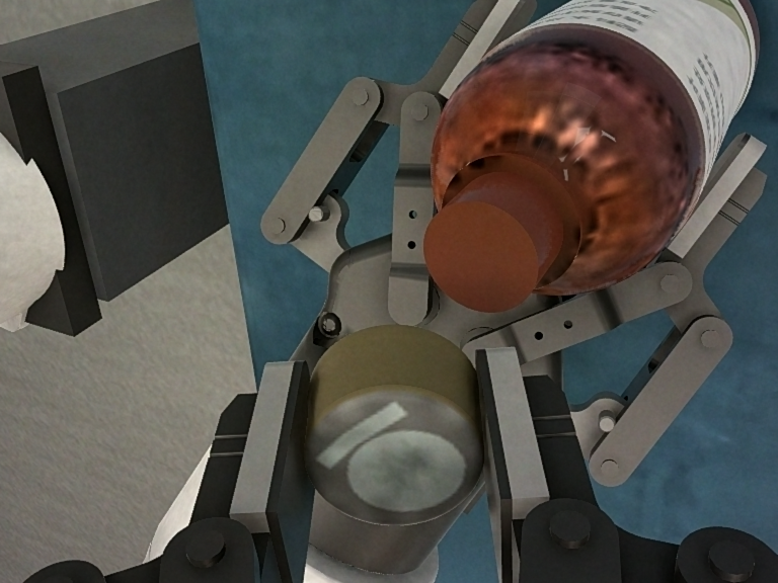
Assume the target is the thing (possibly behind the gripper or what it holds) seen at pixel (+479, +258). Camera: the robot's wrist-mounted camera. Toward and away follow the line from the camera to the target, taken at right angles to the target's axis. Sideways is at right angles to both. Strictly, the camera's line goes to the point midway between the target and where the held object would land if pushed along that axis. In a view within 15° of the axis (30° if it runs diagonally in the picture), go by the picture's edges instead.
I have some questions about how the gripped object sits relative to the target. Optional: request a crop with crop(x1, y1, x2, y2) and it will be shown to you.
crop(190, 70, 670, 550)
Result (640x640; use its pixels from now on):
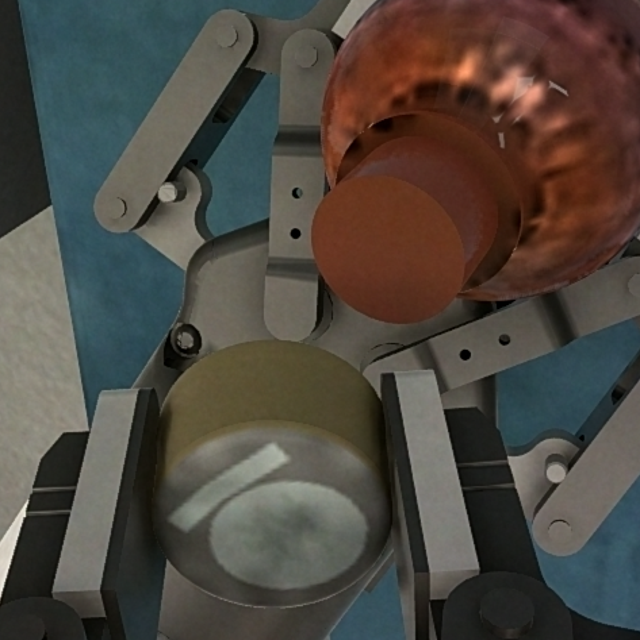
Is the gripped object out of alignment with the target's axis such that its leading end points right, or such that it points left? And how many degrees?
left, 22°
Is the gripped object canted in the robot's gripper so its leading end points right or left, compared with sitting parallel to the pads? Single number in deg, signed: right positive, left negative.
0
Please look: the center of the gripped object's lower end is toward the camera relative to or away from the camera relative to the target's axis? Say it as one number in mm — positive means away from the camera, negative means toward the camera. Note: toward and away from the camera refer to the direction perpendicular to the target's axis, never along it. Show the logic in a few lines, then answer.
Leading end at (272, 434), target at (385, 251)
Gap along the axis ≈ 34.2 mm
Pushed straight on, it lands at (371, 314)
Its miss has a component of 57.2 px away from the camera
Scale that way ≈ 5.23 px/mm
Offset = 57.2 / 5.23 = 10.9 mm
=> 10.9
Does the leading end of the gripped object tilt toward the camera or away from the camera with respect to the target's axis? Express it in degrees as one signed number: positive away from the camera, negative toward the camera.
15
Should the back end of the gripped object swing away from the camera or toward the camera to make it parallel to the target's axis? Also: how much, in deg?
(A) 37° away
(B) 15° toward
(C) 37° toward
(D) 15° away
D
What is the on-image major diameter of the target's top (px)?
165 px
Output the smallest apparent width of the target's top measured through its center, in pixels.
135 px
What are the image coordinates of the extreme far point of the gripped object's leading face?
(220, 511)
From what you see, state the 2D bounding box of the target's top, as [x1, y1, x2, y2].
[311, 174, 465, 324]
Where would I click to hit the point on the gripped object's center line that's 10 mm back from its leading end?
(272, 483)
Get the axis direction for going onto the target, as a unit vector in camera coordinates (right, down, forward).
[0.46, -0.46, 0.76]
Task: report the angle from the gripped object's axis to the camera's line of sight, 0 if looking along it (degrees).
38°
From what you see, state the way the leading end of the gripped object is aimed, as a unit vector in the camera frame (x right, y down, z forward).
[0.02, -0.50, 0.86]
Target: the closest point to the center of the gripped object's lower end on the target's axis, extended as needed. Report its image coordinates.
(284, 366)
